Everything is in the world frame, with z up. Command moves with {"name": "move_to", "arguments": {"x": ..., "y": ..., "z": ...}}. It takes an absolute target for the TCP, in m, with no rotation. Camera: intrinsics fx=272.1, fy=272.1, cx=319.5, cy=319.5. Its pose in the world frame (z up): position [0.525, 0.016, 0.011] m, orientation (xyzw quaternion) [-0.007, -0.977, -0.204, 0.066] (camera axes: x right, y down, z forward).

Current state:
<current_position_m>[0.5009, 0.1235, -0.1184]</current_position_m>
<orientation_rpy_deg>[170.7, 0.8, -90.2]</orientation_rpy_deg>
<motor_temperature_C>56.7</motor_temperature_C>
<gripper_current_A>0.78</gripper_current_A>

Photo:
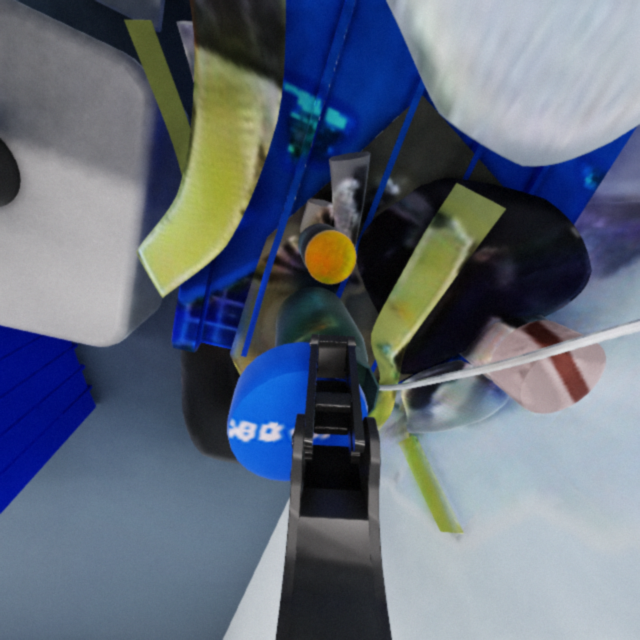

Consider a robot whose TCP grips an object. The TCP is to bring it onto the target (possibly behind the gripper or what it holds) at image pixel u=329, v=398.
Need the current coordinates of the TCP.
[0.5009, 0.1235, -0.1184]
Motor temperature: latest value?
56.7 C
